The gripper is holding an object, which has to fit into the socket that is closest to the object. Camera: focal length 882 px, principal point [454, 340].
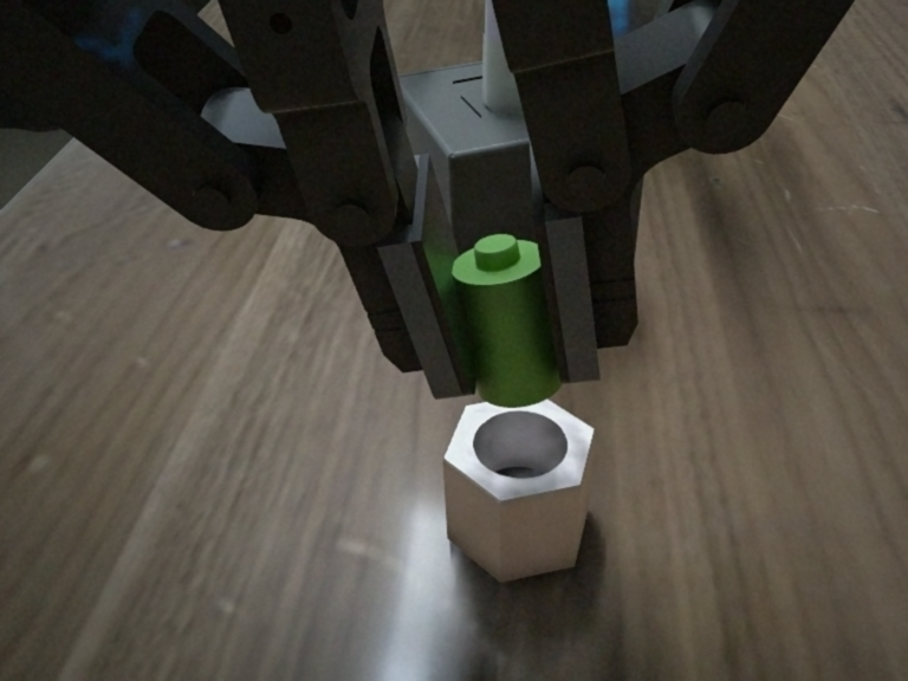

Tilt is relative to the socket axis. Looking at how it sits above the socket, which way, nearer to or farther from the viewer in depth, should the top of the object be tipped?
Toward the viewer
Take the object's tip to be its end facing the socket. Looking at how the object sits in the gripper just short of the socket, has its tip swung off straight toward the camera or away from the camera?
Its tip has swung 7° toward the camera.
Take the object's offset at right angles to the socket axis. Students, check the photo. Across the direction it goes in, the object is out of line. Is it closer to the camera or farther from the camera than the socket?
Closer
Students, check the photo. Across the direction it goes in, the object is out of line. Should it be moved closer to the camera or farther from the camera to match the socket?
Farther
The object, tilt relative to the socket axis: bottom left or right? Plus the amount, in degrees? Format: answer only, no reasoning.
Right, 10°
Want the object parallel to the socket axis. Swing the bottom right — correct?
No
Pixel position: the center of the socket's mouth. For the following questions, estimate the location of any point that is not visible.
[520, 443]
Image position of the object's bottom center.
[520, 382]
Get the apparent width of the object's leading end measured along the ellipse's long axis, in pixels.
89 px
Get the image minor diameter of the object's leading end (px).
49 px
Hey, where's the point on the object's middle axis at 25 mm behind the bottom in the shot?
[498, 259]
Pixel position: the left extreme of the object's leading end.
[476, 387]
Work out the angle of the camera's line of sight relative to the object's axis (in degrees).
56°
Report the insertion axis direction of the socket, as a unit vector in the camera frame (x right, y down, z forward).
[0.03, 0.78, 0.62]
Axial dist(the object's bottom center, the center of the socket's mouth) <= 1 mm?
No
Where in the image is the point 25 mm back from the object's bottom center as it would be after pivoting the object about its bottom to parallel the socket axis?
[522, 266]
